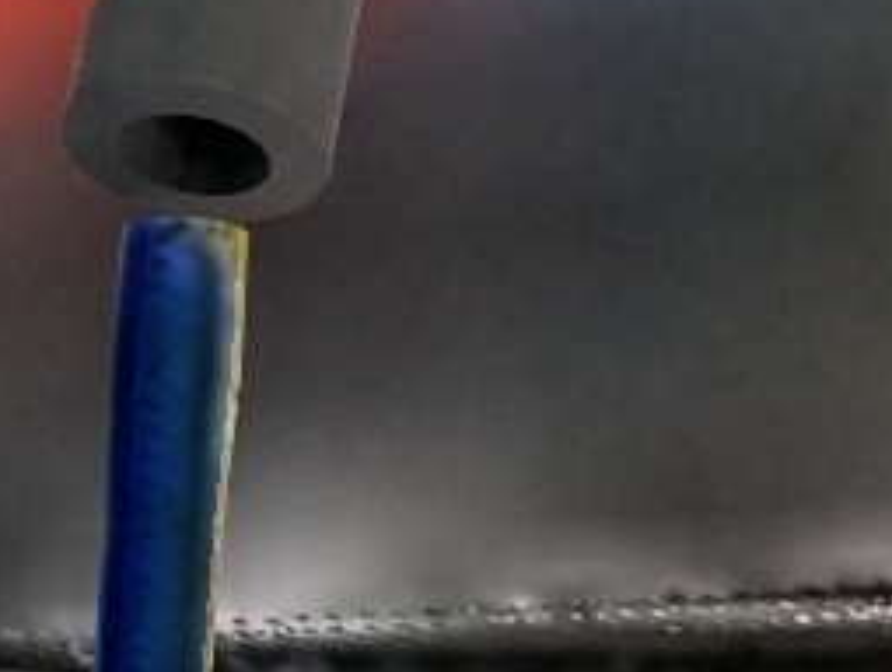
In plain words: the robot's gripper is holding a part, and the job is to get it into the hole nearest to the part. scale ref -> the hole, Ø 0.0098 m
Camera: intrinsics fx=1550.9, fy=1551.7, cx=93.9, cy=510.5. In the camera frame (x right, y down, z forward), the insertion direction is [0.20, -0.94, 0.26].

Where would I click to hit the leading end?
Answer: [185, 231]

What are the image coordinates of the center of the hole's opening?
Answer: [193, 156]

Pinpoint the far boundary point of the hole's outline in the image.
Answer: [185, 193]

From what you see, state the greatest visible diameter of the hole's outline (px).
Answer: 157 px

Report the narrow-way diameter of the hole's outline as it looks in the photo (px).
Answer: 77 px

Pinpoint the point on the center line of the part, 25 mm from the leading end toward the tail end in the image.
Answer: [155, 626]

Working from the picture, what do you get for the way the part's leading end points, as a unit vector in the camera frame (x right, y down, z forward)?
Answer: [0.08, -1.00, 0.04]

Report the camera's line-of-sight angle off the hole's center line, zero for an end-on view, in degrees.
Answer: 62°

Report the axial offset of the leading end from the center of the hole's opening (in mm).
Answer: 4 mm

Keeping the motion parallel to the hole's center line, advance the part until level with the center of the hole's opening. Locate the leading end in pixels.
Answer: [197, 173]

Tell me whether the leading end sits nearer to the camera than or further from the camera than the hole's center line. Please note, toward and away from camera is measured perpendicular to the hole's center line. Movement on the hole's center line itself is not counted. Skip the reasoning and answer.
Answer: further

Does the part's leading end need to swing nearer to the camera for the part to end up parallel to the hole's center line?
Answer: no

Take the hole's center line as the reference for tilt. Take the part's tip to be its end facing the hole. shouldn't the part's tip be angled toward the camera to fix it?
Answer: no

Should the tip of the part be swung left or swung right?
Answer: It should be swung right.

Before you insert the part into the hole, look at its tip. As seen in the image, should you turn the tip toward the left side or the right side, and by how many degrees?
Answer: The right side, 7 degrees
